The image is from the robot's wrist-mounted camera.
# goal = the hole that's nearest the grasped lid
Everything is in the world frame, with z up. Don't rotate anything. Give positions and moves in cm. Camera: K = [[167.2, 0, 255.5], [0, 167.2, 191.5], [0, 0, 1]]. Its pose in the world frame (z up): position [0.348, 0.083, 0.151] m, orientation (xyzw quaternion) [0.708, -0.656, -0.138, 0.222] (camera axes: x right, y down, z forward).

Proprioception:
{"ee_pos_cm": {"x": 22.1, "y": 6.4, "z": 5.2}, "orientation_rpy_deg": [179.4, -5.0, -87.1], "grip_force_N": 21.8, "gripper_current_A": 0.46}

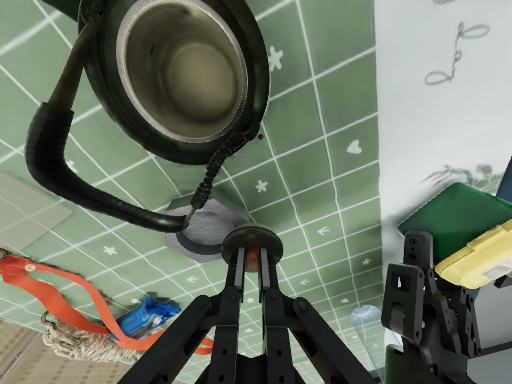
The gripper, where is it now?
{"x": 22.1, "y": 6.4, "z": 5.2}
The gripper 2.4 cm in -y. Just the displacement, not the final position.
{"x": 0.0, "y": -2.4, "z": 0.0}
